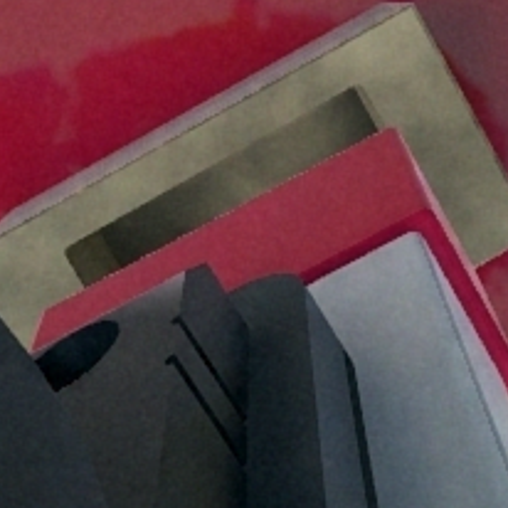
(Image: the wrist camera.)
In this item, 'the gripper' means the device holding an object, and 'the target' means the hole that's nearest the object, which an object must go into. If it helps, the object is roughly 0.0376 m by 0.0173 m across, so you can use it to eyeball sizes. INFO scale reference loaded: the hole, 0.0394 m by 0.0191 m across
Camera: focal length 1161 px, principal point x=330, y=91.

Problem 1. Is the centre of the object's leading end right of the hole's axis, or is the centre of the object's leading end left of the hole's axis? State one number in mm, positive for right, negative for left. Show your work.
Leading end at x=260, y=290, hole at x=252, y=236
Gap along the axis ≈ 25.0 mm
Pushed straight in, it lands at x=258, y=237
Its miss has a component of 5.9 px right
Scale that way ≈ 8.62 px/mm
Offset = 5.9 / 8.62 = 0.7 mm
So: +0.7
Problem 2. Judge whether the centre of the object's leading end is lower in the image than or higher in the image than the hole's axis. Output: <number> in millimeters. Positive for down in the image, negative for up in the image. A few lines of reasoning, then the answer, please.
Leading end at x=260, y=290, hole at x=252, y=236
Gap along the axis ≈ 25.0 mm
Pushed straight in, it lands at x=258, y=237
Its miss has a component of 0.8 px down in the image
Scale that way ≈ 8.5 px/mm
Offset = 0.8 / 8.5 = 0.1 mm
So: +0.1
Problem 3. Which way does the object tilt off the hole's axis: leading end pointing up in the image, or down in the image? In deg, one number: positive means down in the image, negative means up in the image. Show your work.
Leading end at x=260, y=290
10 mm back along its center line: x=262, y=341
If it were straight, that would be at x=261, y=319
The difference has a component of 23.0 px down in the image
At about 11.36 px/mm, that's 23.0 / 11.36 = 2.0 mm
Its rear end leans asin(2.0 / 10) = 12° that way, so its leading end points up in the image
So: -12
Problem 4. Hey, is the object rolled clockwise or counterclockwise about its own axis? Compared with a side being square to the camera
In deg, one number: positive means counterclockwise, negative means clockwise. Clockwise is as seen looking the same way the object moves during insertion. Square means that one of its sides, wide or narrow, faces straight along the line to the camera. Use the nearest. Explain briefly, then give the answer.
Across its leading end, its midline runs from x=88, y=381 to x=435, y=198
Square to the camera, that would run from x=59, y=302 to x=456, y=278
So it's rolled about 27° counterclockwise
So: +27
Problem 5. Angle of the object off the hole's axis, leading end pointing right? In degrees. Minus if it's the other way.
-1
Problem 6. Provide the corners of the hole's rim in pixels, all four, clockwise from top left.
x=61, y=249, x=360, y=81, x=439, y=223, x=145, y=390
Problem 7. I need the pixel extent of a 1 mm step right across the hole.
8.6
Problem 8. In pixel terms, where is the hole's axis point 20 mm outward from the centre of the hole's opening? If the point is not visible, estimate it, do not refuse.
x=252, y=277
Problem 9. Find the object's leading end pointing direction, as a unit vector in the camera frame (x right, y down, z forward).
[-0.08, -0.28, 0.96]
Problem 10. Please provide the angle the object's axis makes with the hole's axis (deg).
12°
